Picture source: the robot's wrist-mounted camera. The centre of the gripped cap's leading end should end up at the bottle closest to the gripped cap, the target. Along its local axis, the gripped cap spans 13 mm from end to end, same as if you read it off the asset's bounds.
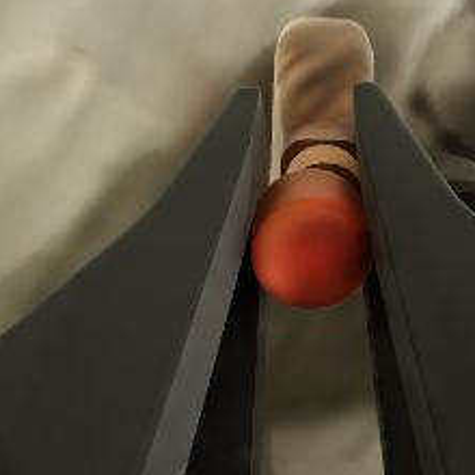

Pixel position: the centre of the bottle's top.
(324, 201)
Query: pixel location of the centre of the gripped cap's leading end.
(311, 219)
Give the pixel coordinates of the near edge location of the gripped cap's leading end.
(310, 165)
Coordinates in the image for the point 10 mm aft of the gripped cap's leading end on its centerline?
(311, 247)
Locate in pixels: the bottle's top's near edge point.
(324, 162)
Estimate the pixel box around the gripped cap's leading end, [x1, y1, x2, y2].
[254, 165, 367, 270]
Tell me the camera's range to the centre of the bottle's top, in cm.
9.8 cm
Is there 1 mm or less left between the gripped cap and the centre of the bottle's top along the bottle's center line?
yes
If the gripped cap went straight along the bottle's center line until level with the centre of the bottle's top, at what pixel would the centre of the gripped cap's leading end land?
(311, 218)
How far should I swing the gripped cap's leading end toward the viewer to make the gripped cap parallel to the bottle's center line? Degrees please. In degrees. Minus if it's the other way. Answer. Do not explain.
0
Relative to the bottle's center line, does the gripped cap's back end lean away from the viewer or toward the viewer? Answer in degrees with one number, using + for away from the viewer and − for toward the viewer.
0
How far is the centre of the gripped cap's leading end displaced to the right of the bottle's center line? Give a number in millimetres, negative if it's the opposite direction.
-2
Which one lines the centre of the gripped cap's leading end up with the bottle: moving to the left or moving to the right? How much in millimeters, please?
right, 2 mm
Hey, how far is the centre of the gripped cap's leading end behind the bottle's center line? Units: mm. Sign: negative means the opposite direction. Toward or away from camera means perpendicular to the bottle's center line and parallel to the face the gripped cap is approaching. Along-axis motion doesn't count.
+2
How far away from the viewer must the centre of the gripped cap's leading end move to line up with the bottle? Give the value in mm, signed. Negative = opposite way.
-2
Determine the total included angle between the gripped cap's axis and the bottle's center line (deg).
1°
